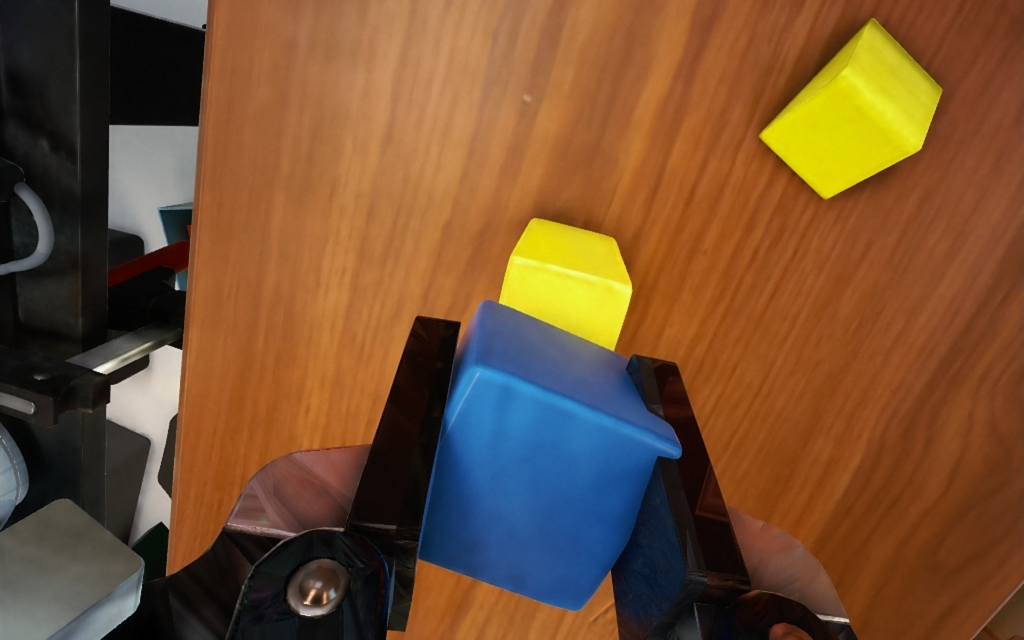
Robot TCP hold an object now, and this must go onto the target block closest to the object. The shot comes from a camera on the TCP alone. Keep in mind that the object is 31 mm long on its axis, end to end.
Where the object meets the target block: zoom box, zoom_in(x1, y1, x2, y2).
zoom_in(310, 150, 730, 570)
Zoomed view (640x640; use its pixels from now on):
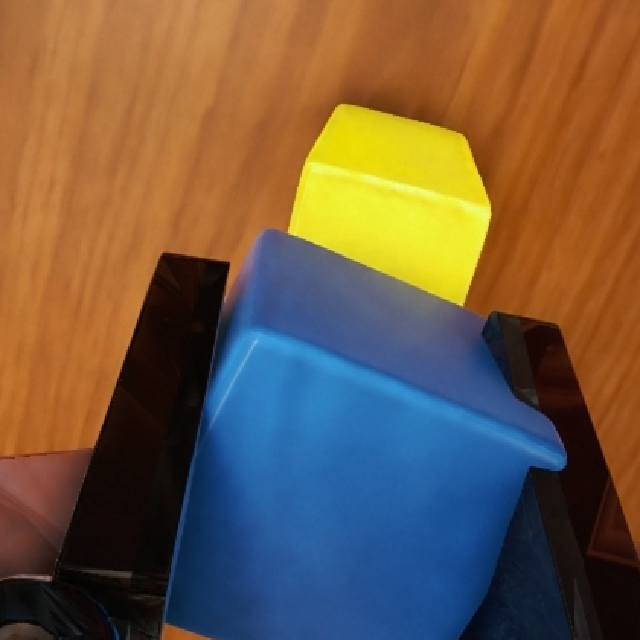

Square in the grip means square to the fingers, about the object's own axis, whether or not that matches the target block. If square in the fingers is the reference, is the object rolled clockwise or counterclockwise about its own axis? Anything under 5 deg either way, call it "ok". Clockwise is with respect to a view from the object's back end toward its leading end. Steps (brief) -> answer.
Across its leading end, its midline runs from (210, 327) to (434, 419)
Square in the fingers, that would run from (203, 352) to (444, 396)
So it's rolled about 13° clockwise
Answer: clockwise

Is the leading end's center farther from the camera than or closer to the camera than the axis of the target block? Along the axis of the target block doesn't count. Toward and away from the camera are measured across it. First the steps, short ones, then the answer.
Leading end at (324, 374), target block at (374, 273)
Gap along the axis ≈ 27.5 mm
Pushed straight on, it lands at (342, 290)
Its miss has a component of 21.9 px farther from the camera
Scale that way ≈ 6.06 px/mm
Offset = 21.9 / 6.06 = 3.6 mm
Answer: farther

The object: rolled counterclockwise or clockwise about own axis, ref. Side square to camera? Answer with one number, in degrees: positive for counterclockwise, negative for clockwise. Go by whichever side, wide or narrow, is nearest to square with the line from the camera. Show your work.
Across its leading end, its midline runs from (210, 327) to (434, 419)
Square to the camera, that would run from (202, 382) to (448, 366)
So it's rolled about 29° clockwise
Answer: -29

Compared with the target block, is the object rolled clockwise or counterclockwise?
clockwise

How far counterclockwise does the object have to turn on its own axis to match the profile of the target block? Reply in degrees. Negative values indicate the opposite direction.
12

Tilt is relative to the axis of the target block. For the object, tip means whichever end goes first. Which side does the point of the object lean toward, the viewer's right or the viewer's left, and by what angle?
The viewer's left, 7°

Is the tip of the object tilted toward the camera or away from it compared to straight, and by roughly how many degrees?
Away from the camera, 2°

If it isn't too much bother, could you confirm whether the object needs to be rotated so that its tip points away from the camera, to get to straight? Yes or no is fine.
No
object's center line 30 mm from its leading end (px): (335, 532)
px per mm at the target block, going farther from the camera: 6.1
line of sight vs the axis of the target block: 21 deg
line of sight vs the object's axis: 27 deg
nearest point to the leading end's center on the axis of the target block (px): (365, 354)
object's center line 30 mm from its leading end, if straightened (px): (290, 538)
